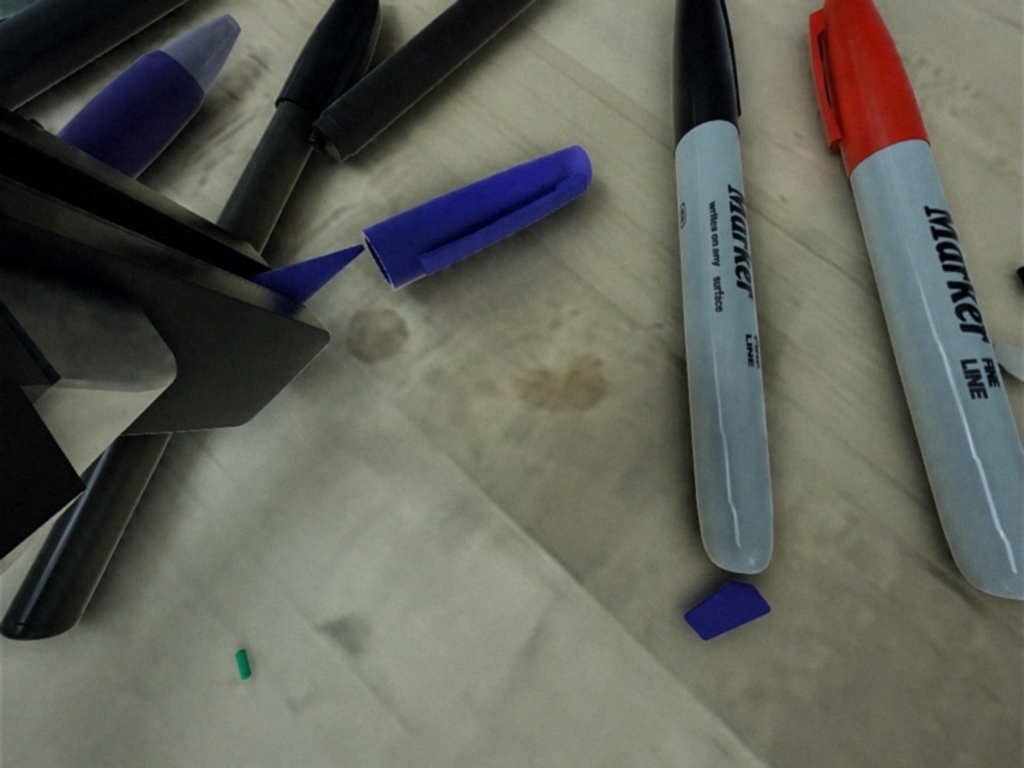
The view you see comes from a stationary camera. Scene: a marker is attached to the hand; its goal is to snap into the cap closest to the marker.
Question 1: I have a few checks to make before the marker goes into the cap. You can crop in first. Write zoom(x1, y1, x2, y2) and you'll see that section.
zoom(220, 160, 400, 340)
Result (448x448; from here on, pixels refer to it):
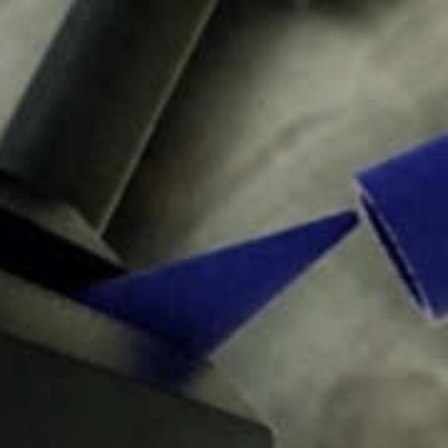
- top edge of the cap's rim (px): (359, 191)
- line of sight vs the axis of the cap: 85°

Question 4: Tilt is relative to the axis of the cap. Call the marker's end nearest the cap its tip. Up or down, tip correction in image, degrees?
Down 4°

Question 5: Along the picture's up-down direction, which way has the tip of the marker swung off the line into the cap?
Upward
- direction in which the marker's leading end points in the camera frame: [0.69, -0.61, 0.38]

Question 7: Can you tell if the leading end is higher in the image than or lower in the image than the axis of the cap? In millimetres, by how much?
higher, 3.3 mm

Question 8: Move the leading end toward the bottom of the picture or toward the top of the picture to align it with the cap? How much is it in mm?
down, 3.3 mm
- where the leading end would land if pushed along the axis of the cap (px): (371, 209)
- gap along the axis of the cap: 1.1 mm
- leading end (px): (357, 215)
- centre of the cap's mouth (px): (393, 253)
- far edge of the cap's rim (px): (387, 254)

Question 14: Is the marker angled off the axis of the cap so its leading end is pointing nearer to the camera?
no

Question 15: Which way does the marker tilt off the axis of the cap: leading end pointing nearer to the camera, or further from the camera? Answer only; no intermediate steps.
further
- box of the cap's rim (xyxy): [359, 192, 426, 310]
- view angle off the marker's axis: 73°

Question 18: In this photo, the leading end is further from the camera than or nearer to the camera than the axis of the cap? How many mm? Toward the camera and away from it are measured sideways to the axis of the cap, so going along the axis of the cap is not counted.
nearer, 1.4 mm
